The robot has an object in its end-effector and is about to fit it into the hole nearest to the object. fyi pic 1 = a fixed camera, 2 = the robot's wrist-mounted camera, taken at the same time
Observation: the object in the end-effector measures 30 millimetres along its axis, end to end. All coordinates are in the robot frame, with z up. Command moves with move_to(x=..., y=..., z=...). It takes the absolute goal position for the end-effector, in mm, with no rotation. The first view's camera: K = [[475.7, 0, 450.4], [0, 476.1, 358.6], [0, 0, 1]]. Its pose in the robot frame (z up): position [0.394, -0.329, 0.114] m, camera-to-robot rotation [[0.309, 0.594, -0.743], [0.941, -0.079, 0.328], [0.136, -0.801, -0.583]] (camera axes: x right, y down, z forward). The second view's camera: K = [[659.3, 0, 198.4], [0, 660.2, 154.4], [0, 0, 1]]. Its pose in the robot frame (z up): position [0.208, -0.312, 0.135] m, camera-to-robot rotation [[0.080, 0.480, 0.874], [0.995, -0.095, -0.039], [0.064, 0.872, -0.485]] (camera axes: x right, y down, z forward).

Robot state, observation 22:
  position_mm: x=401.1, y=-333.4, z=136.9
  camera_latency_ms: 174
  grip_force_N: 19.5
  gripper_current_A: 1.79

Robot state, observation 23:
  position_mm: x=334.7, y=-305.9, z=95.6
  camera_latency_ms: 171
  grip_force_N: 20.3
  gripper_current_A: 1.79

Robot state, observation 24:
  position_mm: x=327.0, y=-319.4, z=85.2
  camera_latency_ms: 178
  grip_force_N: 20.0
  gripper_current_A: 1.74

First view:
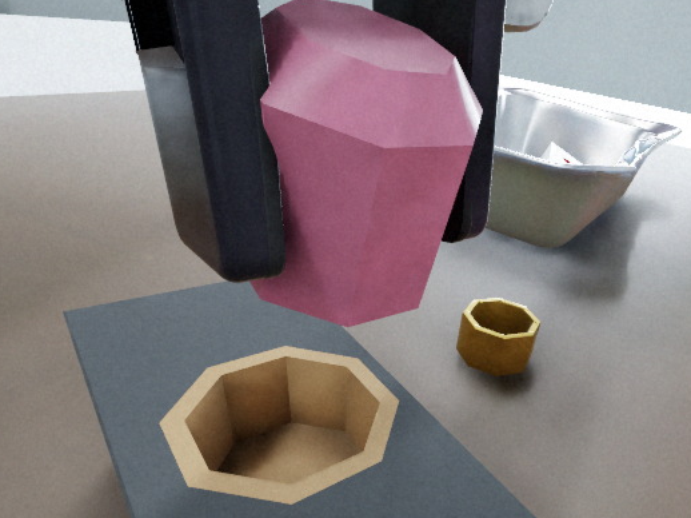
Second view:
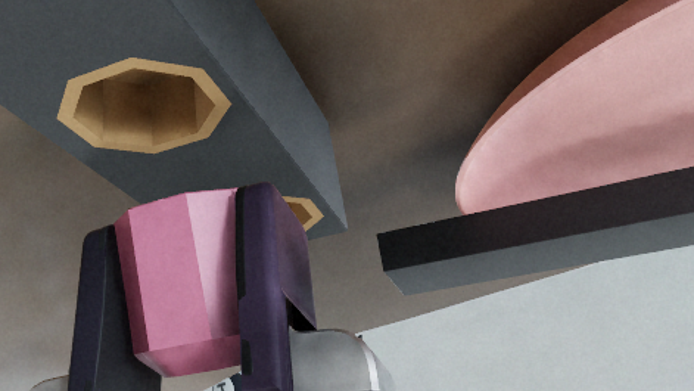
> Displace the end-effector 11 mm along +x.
move_to(x=338.0, y=-319.4, z=85.2)

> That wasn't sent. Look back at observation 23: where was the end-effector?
x=334.7, y=-305.9, z=95.6

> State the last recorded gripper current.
1.74 A
